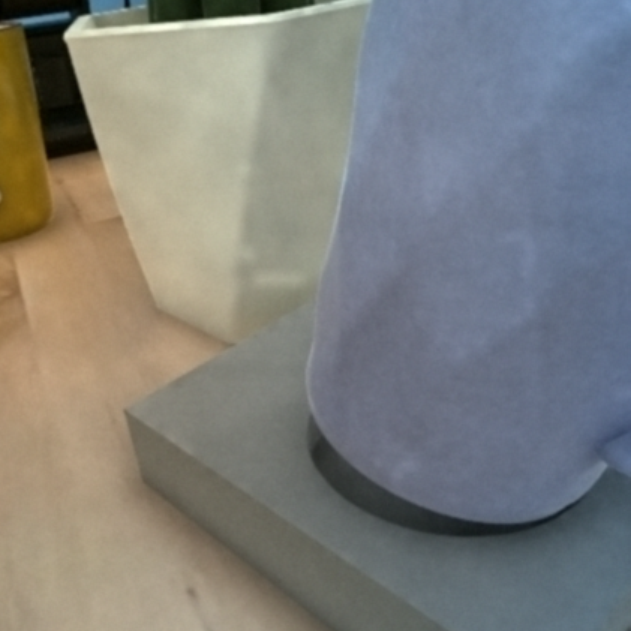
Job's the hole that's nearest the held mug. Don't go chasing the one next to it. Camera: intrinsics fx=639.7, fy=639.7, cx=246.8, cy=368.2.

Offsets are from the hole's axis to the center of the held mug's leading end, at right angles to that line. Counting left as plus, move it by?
-0.9 mm
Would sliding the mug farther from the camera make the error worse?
No
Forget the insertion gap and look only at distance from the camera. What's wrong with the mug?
Too close to the camera.
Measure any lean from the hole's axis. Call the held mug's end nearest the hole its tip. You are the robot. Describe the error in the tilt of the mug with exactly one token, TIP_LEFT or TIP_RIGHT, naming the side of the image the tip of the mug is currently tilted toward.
TIP_LEFT
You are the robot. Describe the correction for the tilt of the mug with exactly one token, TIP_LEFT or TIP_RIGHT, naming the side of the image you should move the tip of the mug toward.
TIP_RIGHT
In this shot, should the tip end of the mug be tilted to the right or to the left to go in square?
It should be tilted to the right.
